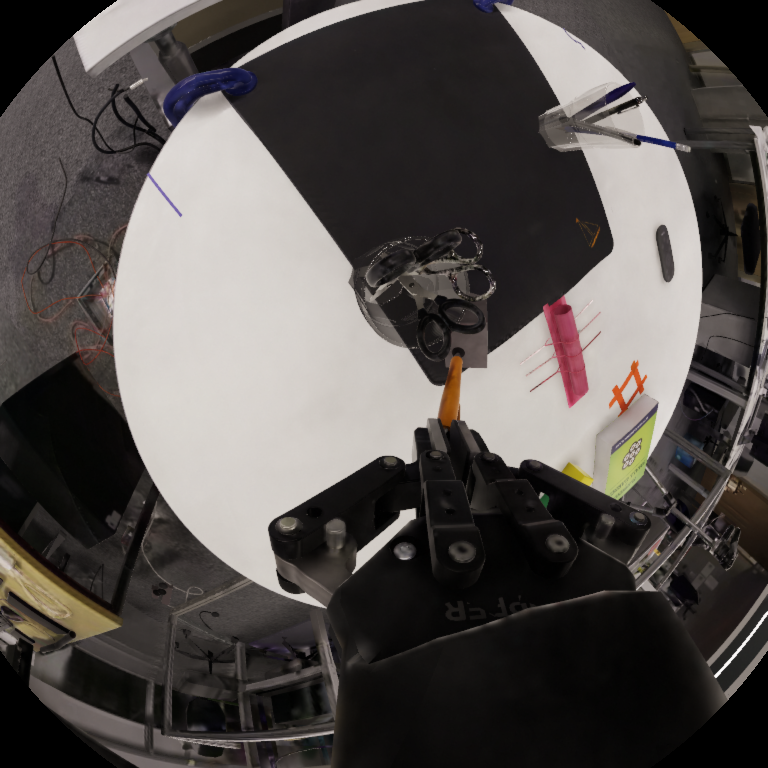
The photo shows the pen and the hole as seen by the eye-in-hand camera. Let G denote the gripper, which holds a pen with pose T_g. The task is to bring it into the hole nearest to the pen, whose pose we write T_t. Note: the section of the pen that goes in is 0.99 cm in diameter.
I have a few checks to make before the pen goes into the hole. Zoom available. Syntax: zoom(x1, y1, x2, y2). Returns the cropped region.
zoom(400, 320, 500, 420)
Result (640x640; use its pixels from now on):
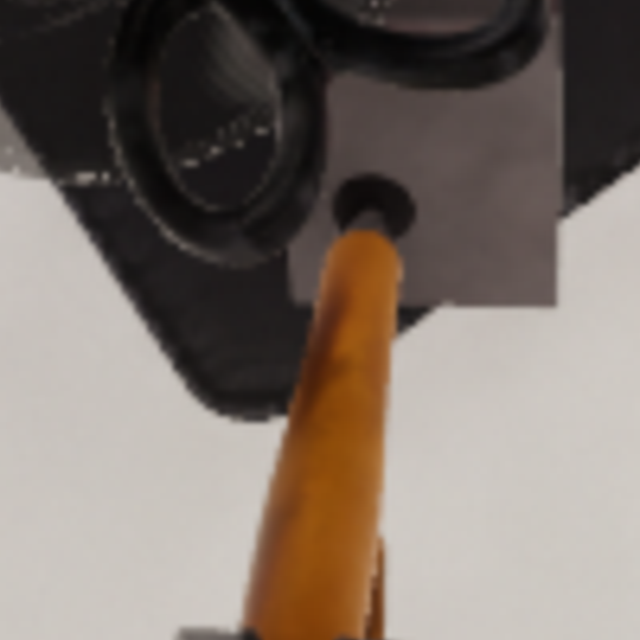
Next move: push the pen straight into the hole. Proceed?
Not yet. Tilt the pen's rear end 15° away from the camera, pivoting on its leading end. Then guide it straight in.
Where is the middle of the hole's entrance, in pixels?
[373, 209]
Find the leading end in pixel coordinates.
[370, 216]
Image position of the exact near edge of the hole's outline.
[377, 174]
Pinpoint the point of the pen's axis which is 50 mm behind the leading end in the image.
[347, 371]
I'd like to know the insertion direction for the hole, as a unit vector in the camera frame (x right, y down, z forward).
[0.26, -0.66, 0.71]
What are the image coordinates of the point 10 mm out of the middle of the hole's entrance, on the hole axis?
[367, 253]
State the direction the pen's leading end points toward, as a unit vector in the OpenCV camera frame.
[0.26, -0.44, 0.86]
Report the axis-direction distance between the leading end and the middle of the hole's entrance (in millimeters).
2 mm
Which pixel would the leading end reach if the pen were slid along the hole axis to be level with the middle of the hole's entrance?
[371, 206]
